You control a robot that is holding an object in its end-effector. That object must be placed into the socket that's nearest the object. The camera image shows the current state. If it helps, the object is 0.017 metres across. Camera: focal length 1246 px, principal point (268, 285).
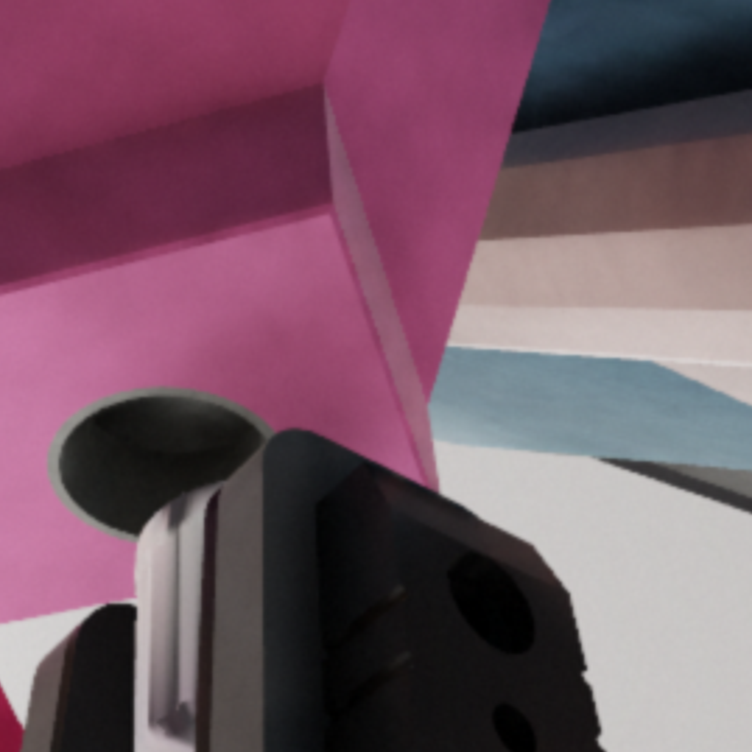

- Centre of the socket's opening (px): (168, 471)
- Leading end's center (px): (247, 558)
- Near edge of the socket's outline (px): (168, 395)
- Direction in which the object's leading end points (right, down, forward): [-0.03, -0.59, 0.81]
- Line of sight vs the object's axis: 49°
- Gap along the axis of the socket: 14 mm

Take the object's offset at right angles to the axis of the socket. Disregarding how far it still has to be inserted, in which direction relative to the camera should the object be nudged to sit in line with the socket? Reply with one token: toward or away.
away

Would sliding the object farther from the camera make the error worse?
No

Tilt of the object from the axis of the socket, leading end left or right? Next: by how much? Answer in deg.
Left, 1°

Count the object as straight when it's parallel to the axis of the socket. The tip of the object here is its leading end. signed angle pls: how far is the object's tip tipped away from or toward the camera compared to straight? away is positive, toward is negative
+5°

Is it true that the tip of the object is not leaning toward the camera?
Yes
